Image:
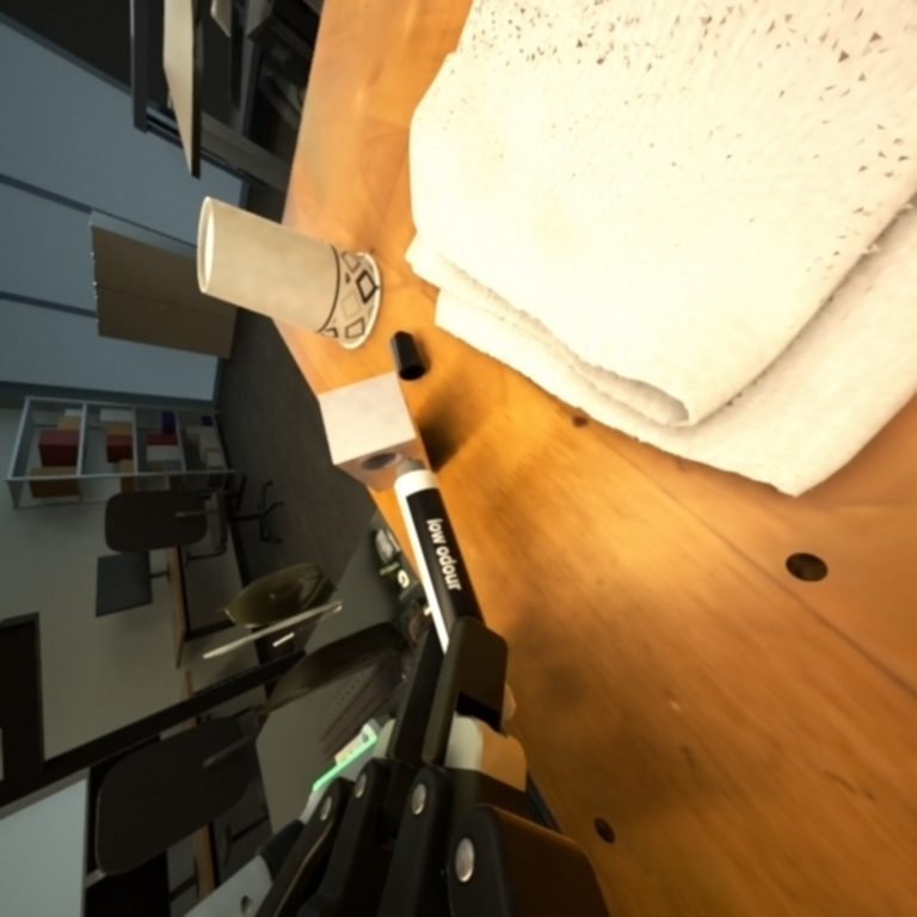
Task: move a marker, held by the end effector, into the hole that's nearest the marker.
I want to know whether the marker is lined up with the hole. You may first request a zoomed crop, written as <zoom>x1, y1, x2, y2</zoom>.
<zoom>290, 410, 490, 610</zoom>
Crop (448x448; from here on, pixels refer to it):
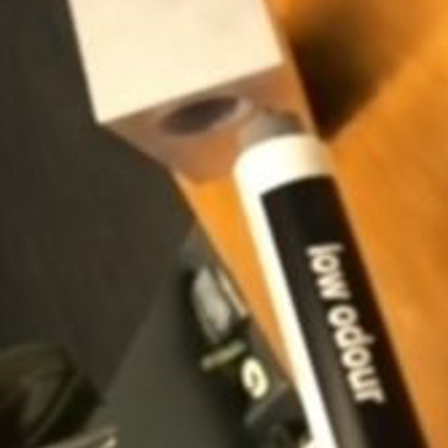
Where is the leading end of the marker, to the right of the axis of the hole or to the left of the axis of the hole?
Right
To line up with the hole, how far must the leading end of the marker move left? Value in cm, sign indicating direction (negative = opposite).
1.18
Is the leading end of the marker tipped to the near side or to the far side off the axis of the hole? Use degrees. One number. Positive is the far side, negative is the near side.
6
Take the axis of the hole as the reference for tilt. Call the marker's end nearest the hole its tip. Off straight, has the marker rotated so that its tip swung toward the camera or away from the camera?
Away from the camera
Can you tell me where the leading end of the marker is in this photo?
(264, 109)
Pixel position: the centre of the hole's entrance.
(205, 116)
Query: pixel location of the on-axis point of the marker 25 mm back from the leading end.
(300, 220)
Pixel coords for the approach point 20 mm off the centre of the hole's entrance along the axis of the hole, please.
(231, 207)
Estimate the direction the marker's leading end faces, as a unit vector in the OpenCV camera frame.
[-0.34, -0.86, 0.37]
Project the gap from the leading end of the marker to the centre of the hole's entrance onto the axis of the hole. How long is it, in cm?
0.26 cm
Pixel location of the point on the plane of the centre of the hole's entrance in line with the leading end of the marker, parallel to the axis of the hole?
(260, 97)
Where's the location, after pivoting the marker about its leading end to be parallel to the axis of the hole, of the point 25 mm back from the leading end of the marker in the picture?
(299, 224)
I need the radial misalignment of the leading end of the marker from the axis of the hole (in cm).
1.20
